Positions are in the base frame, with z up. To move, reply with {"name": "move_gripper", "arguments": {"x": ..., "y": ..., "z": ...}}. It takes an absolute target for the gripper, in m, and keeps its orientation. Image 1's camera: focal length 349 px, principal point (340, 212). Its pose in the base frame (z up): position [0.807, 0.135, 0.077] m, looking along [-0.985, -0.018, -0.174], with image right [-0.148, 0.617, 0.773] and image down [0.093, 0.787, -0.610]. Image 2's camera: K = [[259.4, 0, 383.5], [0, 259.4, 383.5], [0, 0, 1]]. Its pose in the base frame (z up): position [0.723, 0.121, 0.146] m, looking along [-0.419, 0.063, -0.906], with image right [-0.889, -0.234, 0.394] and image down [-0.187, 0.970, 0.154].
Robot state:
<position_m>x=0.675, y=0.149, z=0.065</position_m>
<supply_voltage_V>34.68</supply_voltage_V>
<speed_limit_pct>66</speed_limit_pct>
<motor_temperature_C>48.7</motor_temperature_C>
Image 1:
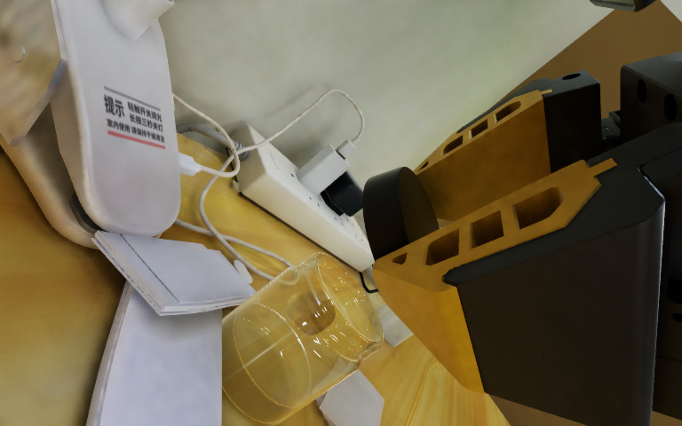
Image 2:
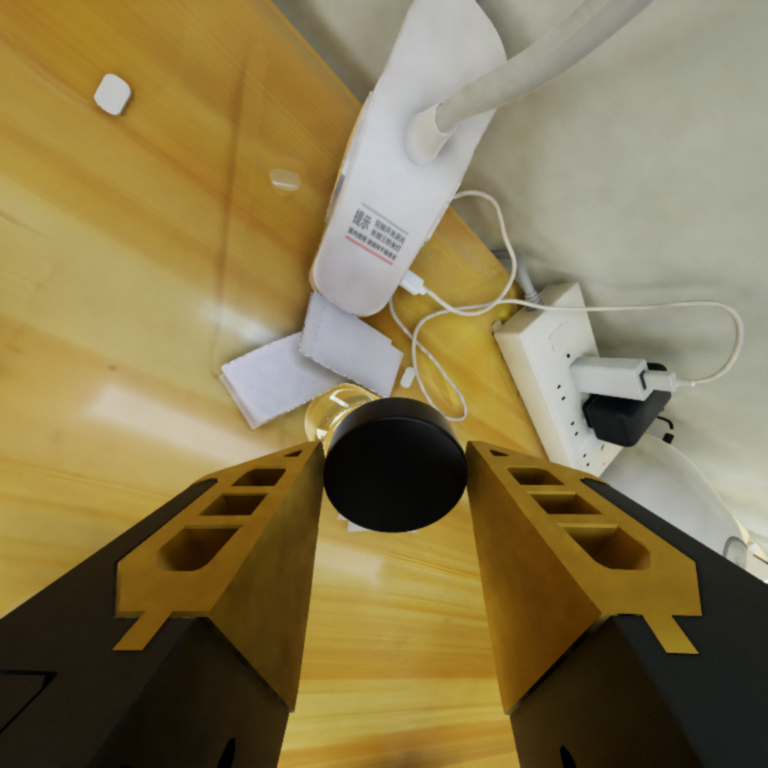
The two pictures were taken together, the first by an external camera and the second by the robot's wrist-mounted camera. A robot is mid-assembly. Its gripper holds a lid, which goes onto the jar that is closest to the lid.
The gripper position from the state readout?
x=0.675, y=0.149, z=0.065
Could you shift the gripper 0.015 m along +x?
{"name": "move_gripper", "arguments": {"x": 0.690, "y": 0.149, "z": 0.065}}
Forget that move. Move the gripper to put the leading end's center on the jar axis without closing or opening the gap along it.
{"name": "move_gripper", "arguments": {"x": 0.672, "y": 0.158, "z": 0.065}}
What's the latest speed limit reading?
66%
